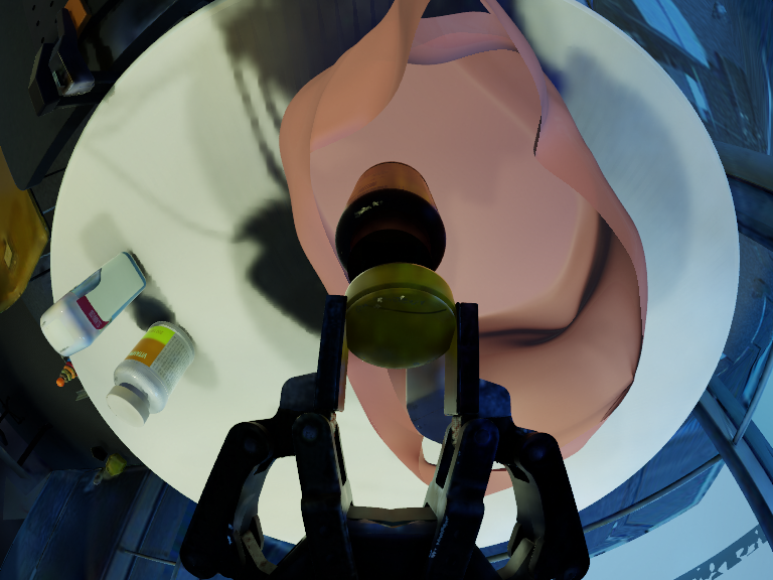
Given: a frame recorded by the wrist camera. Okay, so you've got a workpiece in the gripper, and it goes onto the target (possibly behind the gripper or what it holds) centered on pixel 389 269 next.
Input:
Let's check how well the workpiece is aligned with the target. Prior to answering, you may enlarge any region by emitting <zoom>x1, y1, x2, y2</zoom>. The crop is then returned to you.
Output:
<zoom>280, 210, 510, 440</zoom>
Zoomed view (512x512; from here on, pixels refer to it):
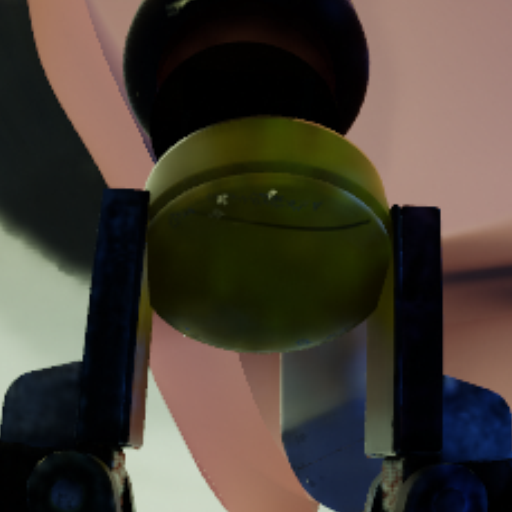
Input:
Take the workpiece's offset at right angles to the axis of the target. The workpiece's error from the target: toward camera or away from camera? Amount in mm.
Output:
Away from camera, 11.1 mm.
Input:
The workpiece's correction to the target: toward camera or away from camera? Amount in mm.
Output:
Toward camera, 11.1 mm.
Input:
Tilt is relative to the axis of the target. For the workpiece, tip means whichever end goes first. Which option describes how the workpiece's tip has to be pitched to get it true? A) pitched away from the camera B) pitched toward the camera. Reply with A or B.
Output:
A
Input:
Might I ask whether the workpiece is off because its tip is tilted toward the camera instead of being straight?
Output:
Yes
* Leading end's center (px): (264, 213)
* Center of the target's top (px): (244, 131)
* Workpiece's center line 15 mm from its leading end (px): (265, 283)
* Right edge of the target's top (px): (340, 132)
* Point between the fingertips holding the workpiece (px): (267, 209)
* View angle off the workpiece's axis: 44.3 degrees
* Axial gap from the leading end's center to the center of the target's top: 7.8 mm
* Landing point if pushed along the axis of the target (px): (263, 189)
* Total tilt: 11.6 degrees
